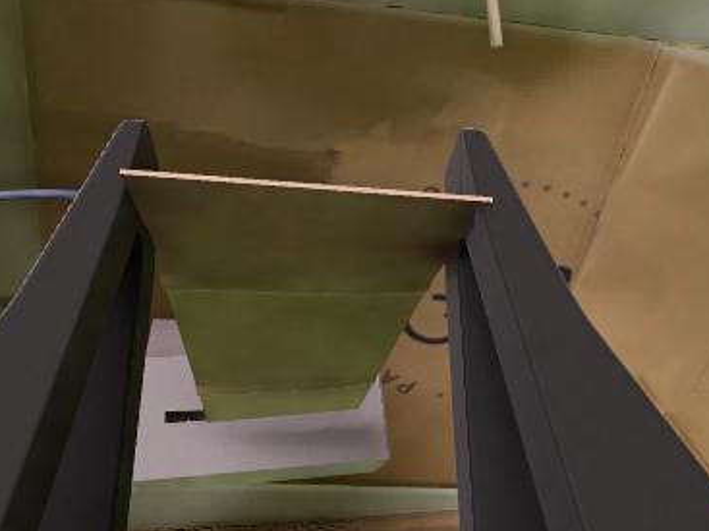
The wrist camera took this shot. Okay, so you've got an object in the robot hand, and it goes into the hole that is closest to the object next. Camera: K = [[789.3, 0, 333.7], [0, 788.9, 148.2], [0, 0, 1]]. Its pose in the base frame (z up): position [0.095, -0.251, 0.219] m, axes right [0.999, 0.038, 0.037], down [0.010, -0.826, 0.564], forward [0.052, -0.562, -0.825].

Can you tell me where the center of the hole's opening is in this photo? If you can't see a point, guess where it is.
(241, 411)
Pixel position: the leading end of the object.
(283, 414)
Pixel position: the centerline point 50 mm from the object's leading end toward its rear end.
(287, 377)
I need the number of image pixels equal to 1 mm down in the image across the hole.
3.3
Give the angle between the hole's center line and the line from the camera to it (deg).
11 degrees
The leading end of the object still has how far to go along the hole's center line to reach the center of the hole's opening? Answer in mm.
Hard to tell from nearly end-on: about 1 to 28 mm. A look from the side would help.
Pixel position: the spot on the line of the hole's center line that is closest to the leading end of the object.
(243, 400)
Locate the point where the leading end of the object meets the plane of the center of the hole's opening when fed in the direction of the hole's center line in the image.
(279, 425)
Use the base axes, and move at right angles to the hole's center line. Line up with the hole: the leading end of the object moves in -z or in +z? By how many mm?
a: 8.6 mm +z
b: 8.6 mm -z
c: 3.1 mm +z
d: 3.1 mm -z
d
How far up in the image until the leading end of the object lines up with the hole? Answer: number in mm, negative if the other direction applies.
3.8
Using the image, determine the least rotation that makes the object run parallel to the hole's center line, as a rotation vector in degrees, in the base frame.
[-1, 2, -3]
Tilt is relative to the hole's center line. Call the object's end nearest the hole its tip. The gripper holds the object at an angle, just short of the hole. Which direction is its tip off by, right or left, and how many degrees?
Right, 4 degrees
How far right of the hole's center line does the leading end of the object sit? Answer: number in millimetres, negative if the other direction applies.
12.2
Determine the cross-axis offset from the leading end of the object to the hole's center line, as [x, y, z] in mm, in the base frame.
[-12.1, 2.7, -3.1]
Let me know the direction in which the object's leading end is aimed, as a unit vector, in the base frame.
[-0.02, -0.89, -0.46]
